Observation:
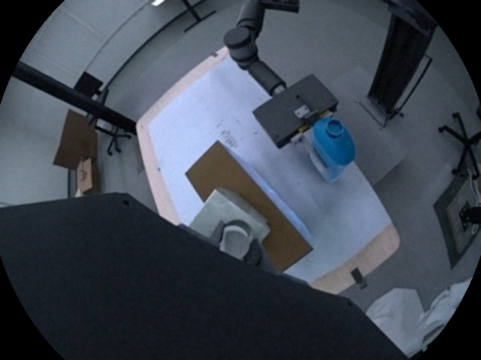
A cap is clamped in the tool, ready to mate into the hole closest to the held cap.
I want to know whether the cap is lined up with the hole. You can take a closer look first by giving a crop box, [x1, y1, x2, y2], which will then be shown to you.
[170, 190, 270, 290]
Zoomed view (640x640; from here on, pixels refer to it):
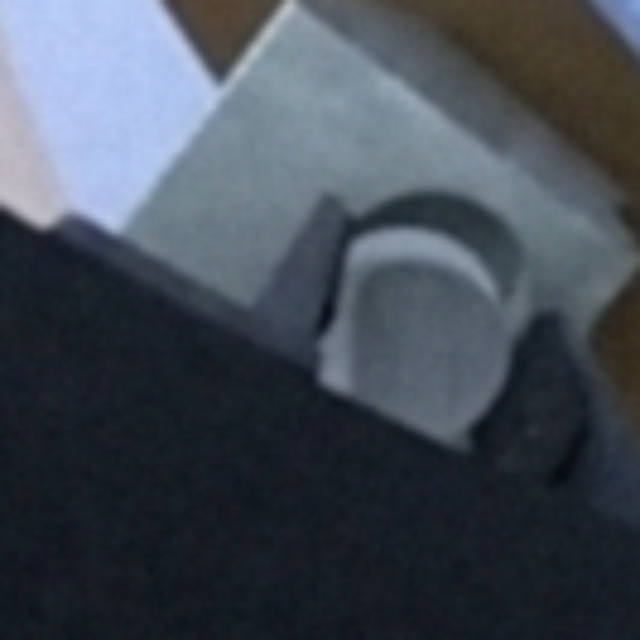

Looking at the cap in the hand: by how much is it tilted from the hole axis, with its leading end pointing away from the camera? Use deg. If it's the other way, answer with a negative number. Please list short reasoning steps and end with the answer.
If it were straight, the cap would be seen about 21° from end-on
It's seen about 21° from end-on
Its rear end leans 21 - 21 = 0°
Final answer: 0

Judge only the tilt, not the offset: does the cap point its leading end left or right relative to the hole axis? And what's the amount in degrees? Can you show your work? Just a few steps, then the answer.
Leading end at (404, 317)
20 mm back along its center line: (403, 364)
If it were straight, that would be at (404, 364)
The difference has a component of 1.6 px left
At about 6.72 px/mm, that's 1.6 / 6.72 = 0.2 mm
Its rear end leans asin(0.2 / 20) = 1° that way, so its leading end points right
Final answer: Right, 1°

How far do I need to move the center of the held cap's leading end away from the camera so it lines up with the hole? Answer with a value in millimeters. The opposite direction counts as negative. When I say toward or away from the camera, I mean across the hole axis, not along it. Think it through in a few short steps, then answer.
Leading end at (404, 317), hole at (429, 286)
Gap along the axis ≈ 7.6 mm
Pushed straight in, it lands at (404, 302)
Its miss has a component of 15.5 px away from the camera
Scale that way ≈ 5.34 px/mm
Offset = 15.5 / 5.34 = 2.9 mm
Final answer: -2.9

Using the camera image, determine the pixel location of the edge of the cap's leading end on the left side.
(310, 318)

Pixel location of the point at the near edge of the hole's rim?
(427, 190)

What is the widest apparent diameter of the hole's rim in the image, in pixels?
202 px

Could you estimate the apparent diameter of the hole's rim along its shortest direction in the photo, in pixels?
185 px

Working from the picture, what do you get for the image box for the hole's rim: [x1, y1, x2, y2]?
[328, 190, 530, 376]

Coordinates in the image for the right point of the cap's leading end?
(499, 315)

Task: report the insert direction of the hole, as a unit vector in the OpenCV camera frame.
[-0.04, -0.02, 1.00]

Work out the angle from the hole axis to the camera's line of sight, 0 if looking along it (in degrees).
19°

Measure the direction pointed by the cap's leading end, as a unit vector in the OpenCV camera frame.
[-0.03, -0.02, 1.00]

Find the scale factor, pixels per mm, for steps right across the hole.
5.8

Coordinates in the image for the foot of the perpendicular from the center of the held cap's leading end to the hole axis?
(430, 301)
